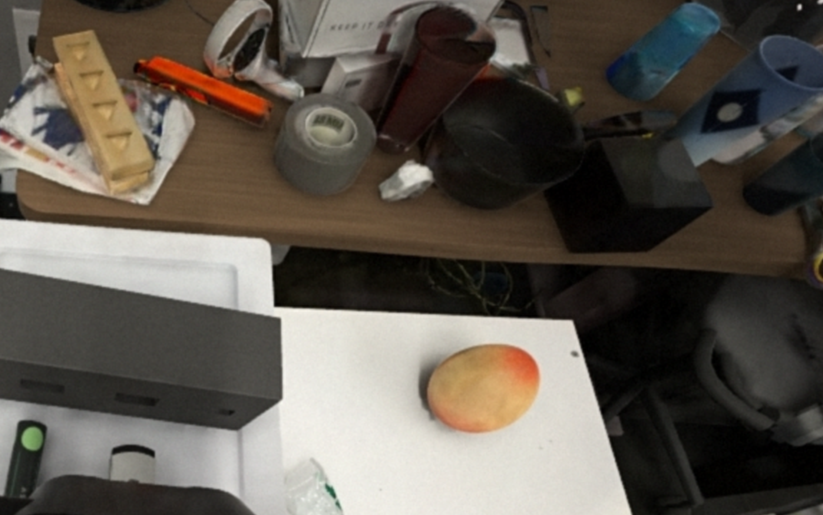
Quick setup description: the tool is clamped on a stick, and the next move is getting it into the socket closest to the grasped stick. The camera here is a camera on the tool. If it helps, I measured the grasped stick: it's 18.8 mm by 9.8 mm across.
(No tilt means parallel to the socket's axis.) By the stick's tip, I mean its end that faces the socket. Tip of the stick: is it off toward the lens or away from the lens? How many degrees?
Toward the lens, 4°

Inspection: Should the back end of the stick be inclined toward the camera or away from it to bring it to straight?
The back end should be inclined 4° toward the camera.

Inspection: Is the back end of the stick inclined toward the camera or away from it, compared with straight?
The back end is inclined 4° away from the camera.
